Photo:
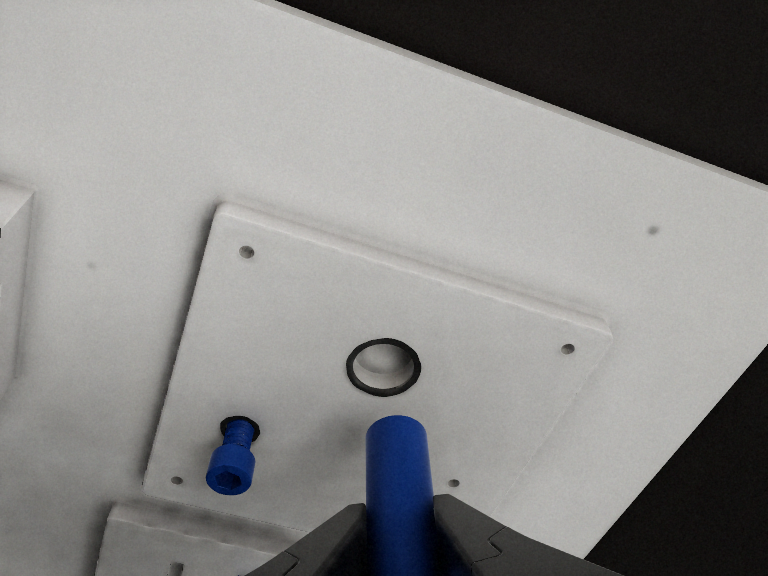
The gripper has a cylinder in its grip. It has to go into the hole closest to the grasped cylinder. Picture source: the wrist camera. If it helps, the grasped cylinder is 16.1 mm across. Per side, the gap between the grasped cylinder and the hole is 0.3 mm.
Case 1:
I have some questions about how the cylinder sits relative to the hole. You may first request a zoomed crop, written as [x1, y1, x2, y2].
[150, 176, 550, 576]
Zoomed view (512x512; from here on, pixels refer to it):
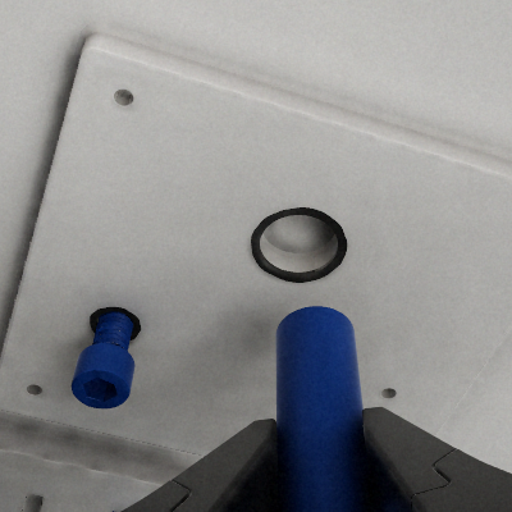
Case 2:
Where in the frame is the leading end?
(315, 334)
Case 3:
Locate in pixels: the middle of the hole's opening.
(298, 245)
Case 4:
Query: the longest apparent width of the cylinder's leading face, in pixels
79 px
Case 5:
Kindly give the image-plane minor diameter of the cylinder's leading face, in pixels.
58 px
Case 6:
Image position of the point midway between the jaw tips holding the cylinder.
(329, 429)
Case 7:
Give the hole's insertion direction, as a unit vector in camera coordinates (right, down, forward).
[0.00, -0.56, 0.83]
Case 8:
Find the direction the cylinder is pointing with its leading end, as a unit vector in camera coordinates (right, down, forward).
[-0.03, -0.53, 0.85]
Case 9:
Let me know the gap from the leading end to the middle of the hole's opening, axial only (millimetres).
19.9 mm
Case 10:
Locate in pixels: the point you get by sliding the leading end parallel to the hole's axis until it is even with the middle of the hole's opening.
(313, 268)
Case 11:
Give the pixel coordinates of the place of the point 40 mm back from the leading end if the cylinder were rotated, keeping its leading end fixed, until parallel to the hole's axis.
(318, 508)
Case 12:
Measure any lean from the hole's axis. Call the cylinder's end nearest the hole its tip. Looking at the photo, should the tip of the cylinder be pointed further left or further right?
It should be pointed further right.
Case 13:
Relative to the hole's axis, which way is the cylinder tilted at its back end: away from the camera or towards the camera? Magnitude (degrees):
Towards, 2°
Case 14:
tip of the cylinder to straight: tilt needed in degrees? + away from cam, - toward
-2°
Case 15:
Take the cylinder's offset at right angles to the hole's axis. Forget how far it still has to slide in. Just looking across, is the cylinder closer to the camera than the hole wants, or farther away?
farther away
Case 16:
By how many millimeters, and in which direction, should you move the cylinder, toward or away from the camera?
6.7 mm toward the camera
